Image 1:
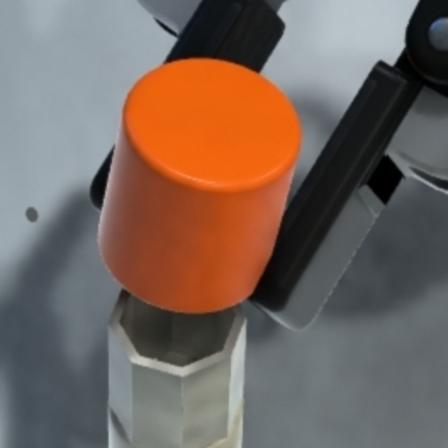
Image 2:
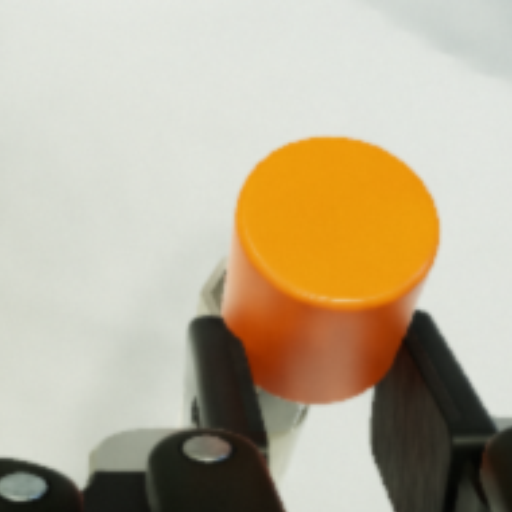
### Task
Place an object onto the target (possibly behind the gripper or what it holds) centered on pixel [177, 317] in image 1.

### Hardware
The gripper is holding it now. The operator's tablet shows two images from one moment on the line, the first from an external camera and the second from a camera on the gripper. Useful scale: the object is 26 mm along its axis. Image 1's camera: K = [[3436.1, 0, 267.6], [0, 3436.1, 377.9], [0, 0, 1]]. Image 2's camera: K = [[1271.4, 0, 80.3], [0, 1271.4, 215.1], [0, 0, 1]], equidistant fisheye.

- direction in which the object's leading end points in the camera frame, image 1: [-0.17, 0.63, 0.76]
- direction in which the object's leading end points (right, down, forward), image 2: [0.02, 0.55, 0.83]
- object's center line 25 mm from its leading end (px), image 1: (211, 127)
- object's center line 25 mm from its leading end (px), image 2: (338, 222)
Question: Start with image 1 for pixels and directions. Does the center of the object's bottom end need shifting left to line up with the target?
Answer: yes
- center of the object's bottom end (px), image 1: (183, 249)
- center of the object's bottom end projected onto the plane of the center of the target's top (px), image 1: (182, 265)
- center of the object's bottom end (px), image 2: (310, 325)
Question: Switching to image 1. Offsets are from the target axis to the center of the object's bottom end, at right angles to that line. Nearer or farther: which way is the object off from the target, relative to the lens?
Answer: Farther
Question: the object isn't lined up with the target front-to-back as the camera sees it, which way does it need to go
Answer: forward, toward the camera
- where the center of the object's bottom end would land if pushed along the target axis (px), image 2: (306, 343)
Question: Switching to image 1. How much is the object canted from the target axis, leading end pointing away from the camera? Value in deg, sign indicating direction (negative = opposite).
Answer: -7
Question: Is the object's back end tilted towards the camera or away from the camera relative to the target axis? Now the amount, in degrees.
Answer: away, 7 degrees
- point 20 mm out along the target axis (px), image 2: (290, 197)
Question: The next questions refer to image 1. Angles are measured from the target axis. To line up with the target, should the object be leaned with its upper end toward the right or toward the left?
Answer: Its upper end should be leaned toward the left.
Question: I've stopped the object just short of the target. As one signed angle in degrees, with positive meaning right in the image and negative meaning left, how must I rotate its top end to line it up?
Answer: -8°
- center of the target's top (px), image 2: (269, 298)
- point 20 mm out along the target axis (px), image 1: (178, 235)
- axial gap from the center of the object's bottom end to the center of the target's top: 3.8 mm
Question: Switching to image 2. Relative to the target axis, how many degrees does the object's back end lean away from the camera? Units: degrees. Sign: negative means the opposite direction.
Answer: -11
